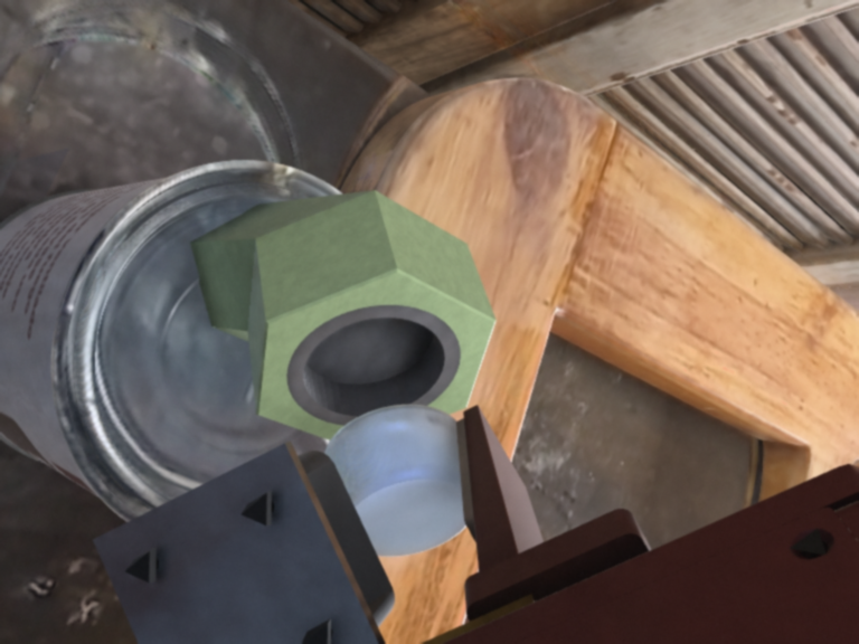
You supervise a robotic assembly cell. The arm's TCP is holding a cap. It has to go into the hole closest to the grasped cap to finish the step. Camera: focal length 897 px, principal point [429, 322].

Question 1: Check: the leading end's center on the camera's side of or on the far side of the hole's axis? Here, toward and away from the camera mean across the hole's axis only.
Far side
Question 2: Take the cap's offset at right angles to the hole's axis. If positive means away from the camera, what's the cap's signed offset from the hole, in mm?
+5.4 mm
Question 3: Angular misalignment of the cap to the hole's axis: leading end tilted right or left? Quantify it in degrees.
Right, 0.1°
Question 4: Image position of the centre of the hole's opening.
[375, 369]
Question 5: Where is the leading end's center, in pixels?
[394, 452]
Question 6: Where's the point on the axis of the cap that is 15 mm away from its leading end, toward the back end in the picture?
[407, 509]
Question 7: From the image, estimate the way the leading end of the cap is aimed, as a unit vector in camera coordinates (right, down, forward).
[-0.21, -0.68, 0.70]
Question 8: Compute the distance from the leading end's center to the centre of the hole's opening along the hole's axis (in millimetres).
19.9 mm
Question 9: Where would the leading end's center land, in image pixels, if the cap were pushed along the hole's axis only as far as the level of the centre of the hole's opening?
[378, 384]
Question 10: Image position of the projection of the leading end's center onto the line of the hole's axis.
[391, 437]
